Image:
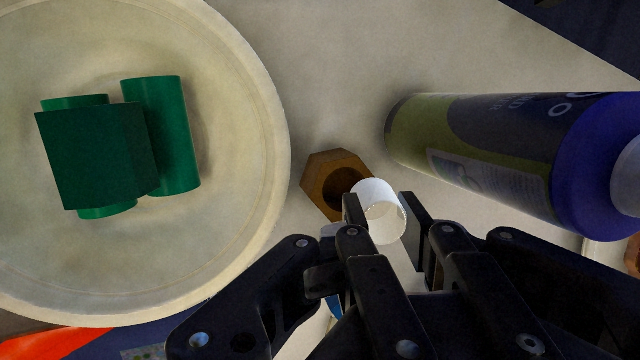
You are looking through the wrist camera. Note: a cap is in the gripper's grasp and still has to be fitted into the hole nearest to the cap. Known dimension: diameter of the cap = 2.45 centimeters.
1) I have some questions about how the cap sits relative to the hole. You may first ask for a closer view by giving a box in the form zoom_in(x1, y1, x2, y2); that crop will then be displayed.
zoom_in(280, 140, 420, 280)
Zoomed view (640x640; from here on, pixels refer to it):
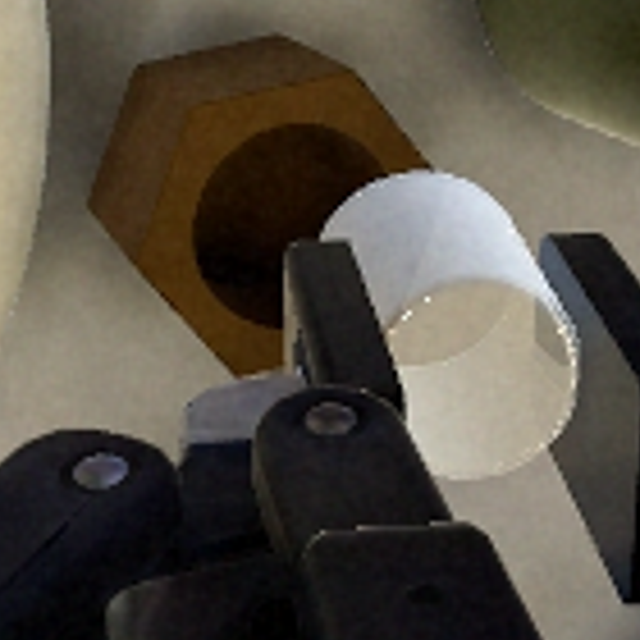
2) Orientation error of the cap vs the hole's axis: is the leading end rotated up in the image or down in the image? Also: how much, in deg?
up, 2°
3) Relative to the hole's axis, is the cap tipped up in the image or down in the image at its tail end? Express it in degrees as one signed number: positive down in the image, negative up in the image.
+2
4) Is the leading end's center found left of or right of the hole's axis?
right
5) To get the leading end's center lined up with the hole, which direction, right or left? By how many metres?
left, 0.0062 m
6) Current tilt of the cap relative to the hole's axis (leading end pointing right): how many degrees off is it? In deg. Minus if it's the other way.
+13
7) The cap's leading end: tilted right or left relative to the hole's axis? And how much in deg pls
right, 13°
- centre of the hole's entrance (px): (295, 227)
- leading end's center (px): (416, 273)
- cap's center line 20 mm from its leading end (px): (451, 337)
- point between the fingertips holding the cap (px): (439, 315)
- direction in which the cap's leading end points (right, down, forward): [-0.04, -0.28, 0.96]
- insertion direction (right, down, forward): [-0.25, -0.23, 0.94]
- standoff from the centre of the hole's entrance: 0.0252 m
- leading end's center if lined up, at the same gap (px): (365, 284)
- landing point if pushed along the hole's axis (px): (341, 217)
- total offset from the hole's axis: 0.0063 m
